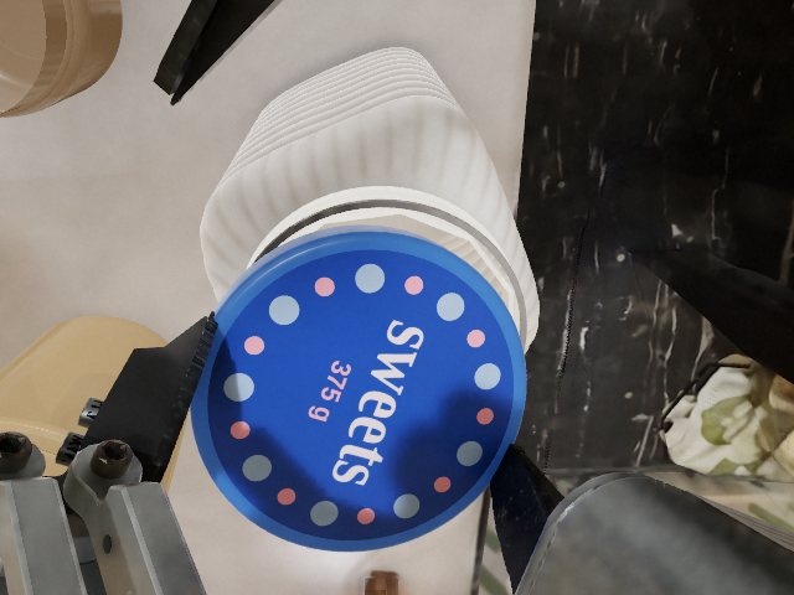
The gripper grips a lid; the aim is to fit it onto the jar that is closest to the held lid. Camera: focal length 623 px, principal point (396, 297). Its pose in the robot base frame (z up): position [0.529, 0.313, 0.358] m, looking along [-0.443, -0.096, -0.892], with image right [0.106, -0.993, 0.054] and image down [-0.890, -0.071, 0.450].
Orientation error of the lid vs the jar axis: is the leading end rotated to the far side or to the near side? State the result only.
far side

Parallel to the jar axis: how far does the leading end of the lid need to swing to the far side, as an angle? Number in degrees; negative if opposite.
-14

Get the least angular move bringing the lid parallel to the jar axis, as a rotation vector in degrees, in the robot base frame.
[-7, -15, 0]

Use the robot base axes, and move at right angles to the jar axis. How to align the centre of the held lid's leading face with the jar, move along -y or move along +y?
-y

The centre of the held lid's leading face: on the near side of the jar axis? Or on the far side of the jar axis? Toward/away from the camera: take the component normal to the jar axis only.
far side

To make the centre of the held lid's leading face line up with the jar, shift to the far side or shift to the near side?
near side

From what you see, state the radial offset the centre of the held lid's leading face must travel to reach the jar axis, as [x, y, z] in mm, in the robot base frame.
[6.2, -5.4, 0.0]

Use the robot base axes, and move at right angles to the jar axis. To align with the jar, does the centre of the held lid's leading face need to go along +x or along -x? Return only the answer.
+x

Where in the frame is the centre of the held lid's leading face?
(360, 384)

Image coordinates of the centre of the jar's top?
(381, 342)

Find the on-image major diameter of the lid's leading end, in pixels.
323

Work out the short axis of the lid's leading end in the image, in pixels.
298

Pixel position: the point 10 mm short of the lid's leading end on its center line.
(366, 398)

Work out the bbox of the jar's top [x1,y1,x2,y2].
[232, 202, 528, 456]

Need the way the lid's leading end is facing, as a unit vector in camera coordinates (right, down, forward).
[-0.19, -0.22, 0.96]

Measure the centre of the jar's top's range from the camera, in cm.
18.1 cm

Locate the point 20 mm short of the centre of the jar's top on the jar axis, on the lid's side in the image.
(383, 381)

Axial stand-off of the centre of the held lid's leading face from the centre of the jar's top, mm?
13.0 mm

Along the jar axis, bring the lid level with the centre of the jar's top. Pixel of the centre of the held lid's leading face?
(360, 359)

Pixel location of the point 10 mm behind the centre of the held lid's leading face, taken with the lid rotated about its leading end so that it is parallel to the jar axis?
(361, 407)
